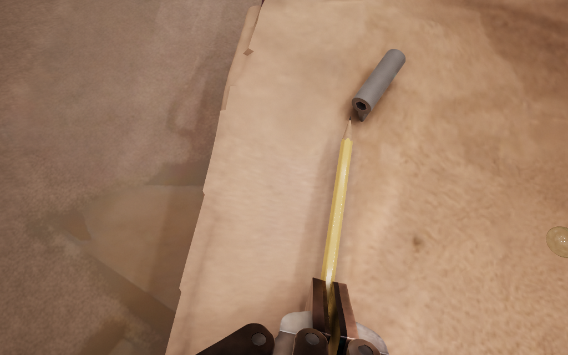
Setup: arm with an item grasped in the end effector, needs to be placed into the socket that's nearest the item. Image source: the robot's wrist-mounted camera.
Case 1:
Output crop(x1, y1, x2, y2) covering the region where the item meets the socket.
crop(300, 60, 400, 160)
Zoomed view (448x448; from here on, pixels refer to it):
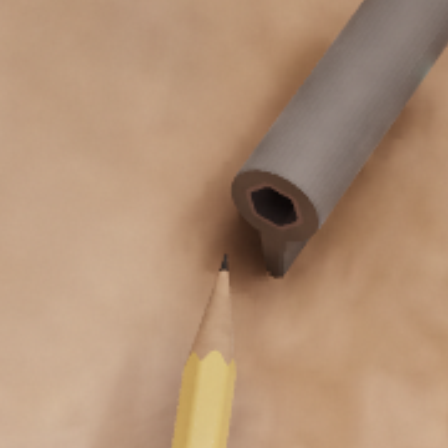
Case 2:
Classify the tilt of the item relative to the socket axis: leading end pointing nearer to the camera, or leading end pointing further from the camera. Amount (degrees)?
further, 7.8°
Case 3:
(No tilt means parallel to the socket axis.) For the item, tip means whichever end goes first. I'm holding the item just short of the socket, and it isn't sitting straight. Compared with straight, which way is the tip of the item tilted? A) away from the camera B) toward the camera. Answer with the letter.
A
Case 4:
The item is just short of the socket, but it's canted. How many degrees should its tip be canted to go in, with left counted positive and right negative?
-23.0°
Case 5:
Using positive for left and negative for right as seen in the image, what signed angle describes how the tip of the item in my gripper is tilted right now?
23.0°
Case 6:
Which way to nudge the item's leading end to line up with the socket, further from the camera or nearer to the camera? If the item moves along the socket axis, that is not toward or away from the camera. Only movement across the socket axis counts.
further
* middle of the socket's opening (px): (273, 206)
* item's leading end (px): (226, 253)
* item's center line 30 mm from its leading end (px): (201, 429)
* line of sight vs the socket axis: 56.1°
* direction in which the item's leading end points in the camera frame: [0.21, -0.91, 0.35]
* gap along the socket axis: 14 mm
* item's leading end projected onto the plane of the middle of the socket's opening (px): (273, 187)
